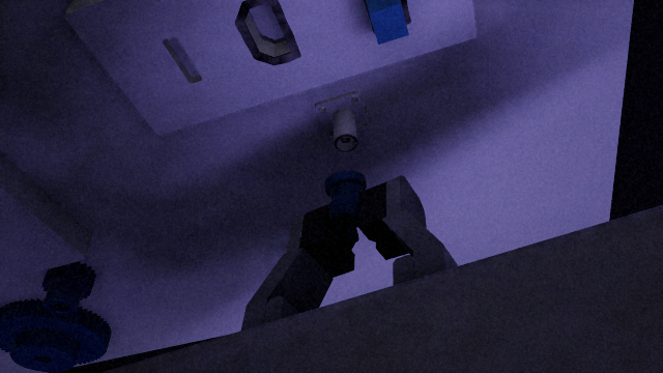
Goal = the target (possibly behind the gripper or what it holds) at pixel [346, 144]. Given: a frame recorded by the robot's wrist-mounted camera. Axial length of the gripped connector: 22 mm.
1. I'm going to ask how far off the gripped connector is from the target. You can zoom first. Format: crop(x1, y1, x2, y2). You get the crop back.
crop(250, 100, 400, 250)
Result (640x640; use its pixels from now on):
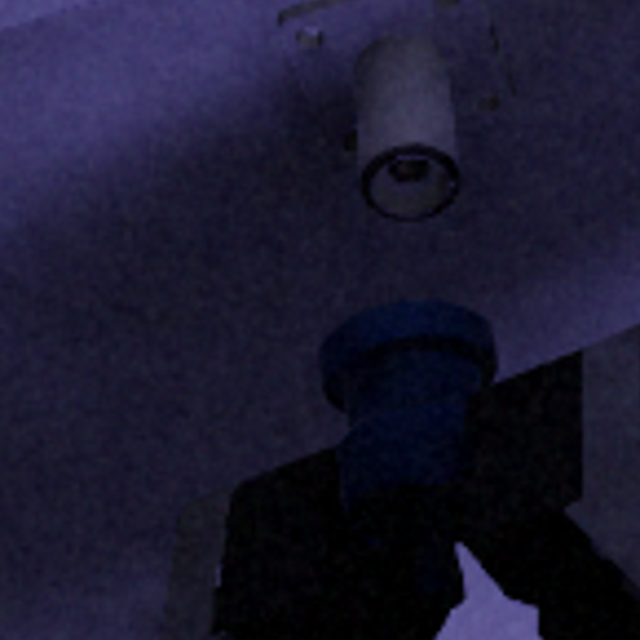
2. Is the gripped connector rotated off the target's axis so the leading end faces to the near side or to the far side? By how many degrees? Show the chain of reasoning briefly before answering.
If it were straight, the gripped connector would be seen about 46° from end-on
It's seen about 59° from end-on
Its back end leans 59 - 46 = 13° to the far side, so its leading end points to the near side
Answer: 13° to the near side
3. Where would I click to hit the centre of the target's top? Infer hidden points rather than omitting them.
x=411, y=186
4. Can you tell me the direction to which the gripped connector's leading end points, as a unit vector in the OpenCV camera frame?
[-0.11, -0.86, 0.50]
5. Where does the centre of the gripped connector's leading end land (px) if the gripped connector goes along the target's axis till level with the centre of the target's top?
x=391, y=188
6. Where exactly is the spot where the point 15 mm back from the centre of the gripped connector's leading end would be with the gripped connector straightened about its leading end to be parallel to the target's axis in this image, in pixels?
x=418, y=494
